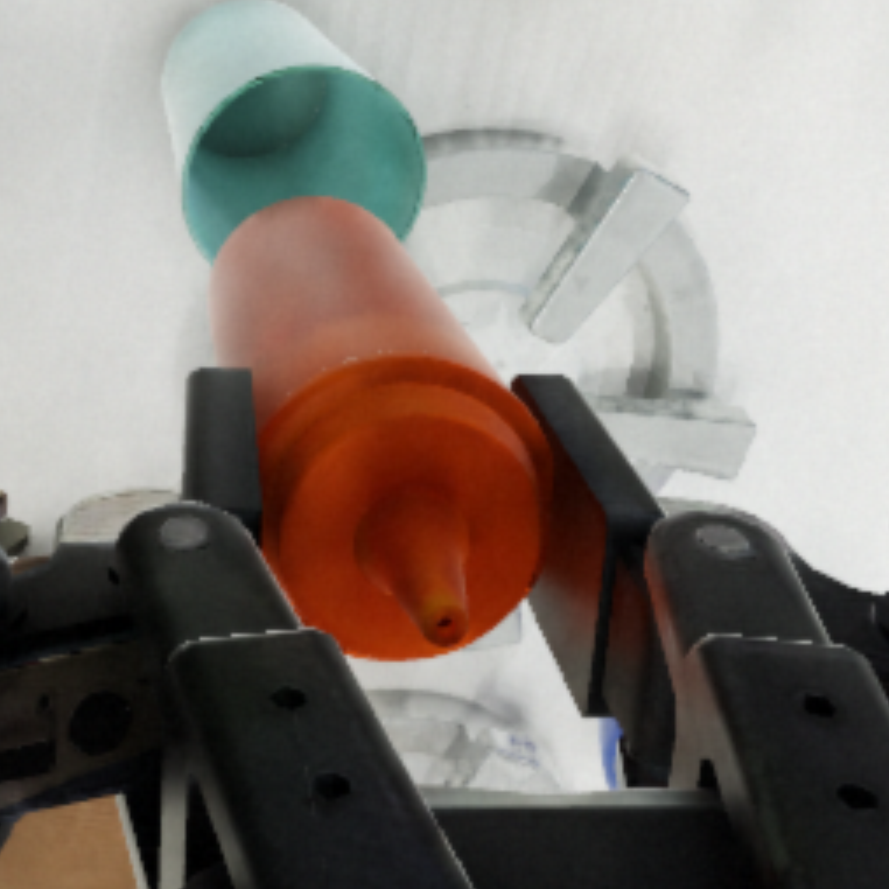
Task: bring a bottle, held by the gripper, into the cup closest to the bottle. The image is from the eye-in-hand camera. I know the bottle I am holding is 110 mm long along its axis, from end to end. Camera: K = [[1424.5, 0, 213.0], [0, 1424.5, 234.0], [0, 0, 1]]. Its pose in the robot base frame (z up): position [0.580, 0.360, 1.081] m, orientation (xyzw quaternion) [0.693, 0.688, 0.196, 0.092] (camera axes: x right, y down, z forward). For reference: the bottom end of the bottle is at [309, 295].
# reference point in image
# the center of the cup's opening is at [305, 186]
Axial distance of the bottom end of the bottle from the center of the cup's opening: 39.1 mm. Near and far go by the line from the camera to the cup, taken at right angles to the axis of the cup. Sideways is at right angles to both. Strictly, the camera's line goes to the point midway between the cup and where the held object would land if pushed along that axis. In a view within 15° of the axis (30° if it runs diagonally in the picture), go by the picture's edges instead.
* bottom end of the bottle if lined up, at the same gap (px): [354, 274]
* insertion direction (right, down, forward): [-0.14, -0.40, 0.91]
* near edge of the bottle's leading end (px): [263, 205]
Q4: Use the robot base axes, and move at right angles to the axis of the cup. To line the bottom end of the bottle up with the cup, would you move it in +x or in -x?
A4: -x
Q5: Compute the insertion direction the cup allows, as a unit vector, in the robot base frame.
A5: [0.00, 0.00, -1.00]
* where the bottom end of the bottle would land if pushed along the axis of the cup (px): [267, 204]
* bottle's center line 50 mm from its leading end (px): [353, 401]
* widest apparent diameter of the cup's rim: 238 px
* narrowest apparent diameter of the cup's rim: 216 px
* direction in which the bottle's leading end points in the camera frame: [-0.05, -0.23, 0.97]
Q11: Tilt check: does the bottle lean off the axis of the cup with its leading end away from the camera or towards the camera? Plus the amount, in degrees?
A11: away, 11°
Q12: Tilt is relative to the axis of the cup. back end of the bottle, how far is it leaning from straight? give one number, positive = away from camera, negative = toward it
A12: -11°
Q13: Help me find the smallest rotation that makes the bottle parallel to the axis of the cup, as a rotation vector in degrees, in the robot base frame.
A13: [-6, 10, 0]
